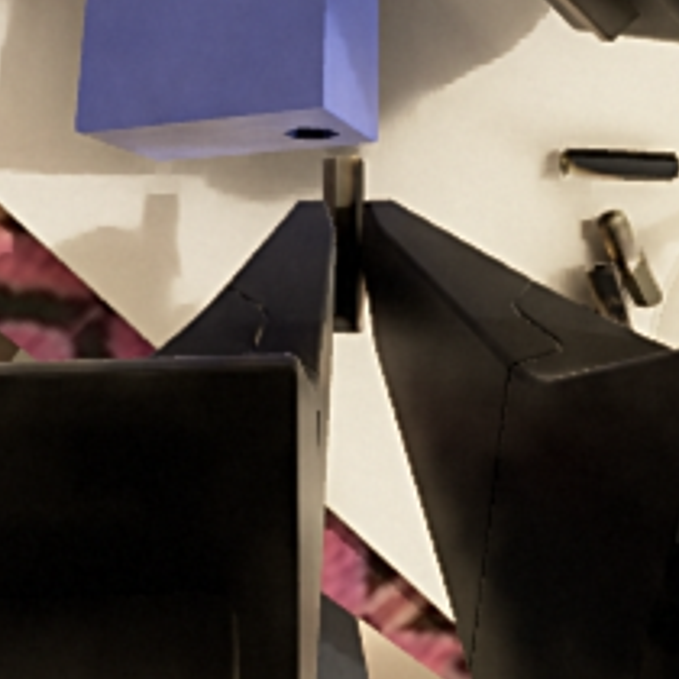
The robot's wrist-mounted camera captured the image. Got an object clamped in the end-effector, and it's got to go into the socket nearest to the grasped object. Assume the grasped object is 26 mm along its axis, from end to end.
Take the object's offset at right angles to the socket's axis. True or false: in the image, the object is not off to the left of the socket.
True
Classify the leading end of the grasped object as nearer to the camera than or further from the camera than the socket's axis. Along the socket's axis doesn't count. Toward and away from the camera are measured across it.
Further
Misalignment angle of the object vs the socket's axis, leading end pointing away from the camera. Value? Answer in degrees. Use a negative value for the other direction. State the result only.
-2
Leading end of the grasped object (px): (343, 157)
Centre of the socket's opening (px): (311, 133)
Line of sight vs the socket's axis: 76°
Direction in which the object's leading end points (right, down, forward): [0.02, -0.98, 0.18]
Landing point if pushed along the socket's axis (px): (343, 140)
